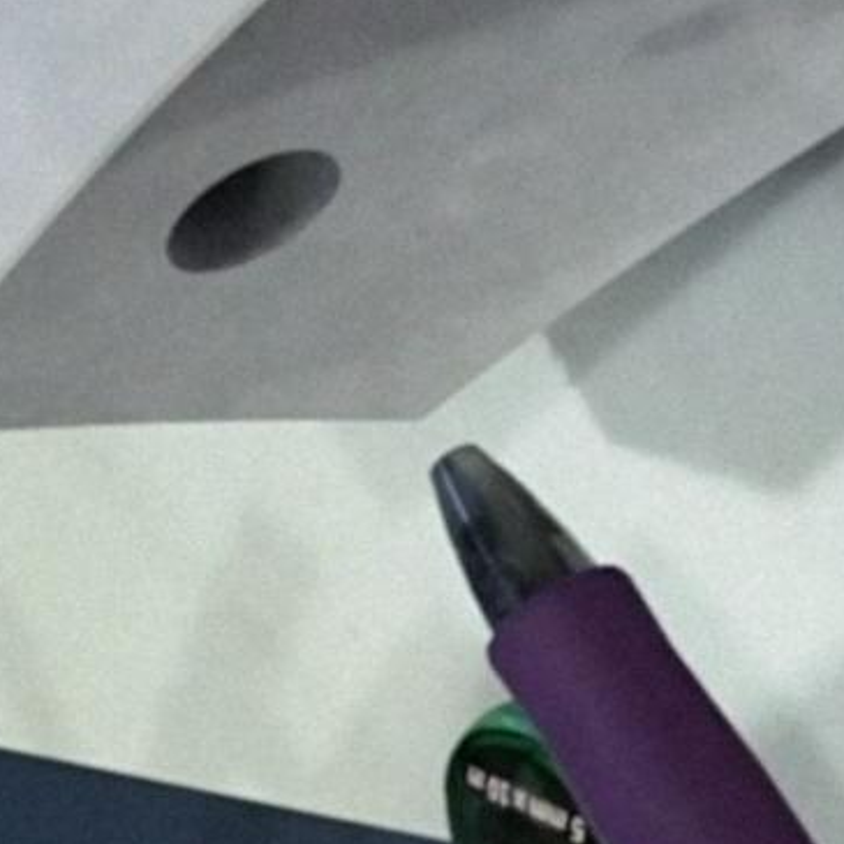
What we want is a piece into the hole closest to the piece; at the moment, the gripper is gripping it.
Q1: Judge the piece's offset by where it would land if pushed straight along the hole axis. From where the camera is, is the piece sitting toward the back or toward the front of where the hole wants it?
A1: front
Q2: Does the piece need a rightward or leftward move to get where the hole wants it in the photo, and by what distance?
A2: Leftward, 4 mm
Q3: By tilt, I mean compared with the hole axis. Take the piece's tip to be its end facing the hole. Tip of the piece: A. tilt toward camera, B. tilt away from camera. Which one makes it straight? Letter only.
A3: A
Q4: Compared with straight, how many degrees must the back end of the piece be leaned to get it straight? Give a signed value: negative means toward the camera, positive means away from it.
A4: +10°
